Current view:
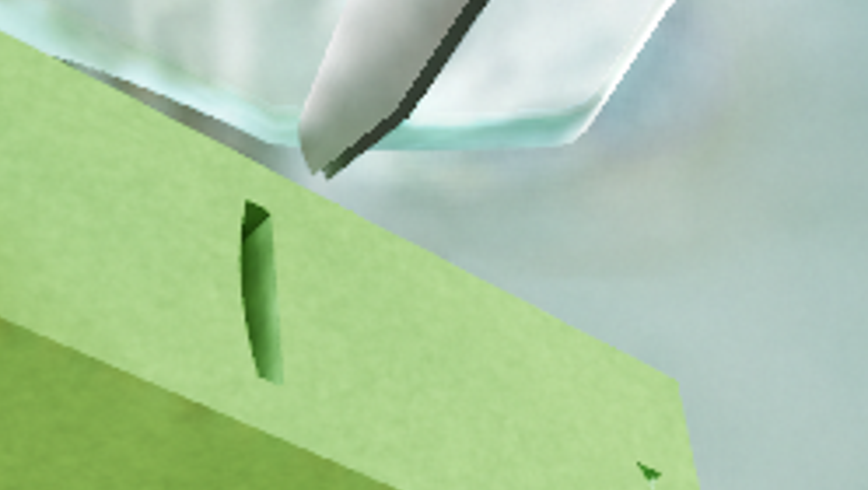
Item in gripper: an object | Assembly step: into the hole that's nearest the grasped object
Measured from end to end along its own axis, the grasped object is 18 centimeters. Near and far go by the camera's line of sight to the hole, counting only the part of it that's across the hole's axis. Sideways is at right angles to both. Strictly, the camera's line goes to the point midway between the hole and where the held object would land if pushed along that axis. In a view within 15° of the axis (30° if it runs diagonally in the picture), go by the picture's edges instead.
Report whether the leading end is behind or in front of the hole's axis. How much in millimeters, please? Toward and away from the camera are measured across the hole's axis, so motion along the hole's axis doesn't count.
In front, 5.3 mm
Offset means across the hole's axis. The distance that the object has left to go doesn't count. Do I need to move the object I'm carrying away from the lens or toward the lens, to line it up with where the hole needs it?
I need to move it away from the lens.
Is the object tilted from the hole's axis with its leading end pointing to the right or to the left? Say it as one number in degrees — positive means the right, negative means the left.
9
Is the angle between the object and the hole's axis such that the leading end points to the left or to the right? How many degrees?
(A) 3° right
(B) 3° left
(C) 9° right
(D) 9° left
C
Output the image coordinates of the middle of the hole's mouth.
(259, 288)
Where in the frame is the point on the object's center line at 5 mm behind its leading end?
(351, 80)
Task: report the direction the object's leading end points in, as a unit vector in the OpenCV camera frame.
[-0.44, 0.52, 0.73]
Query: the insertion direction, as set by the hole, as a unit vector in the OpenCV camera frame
[-0.58, 0.44, 0.68]
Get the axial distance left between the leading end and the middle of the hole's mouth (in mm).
13.5 mm
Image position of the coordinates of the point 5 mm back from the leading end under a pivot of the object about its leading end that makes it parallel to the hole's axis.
(362, 88)
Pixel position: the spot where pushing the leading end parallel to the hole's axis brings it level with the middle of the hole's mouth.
(183, 277)
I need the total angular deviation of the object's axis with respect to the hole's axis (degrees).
9°
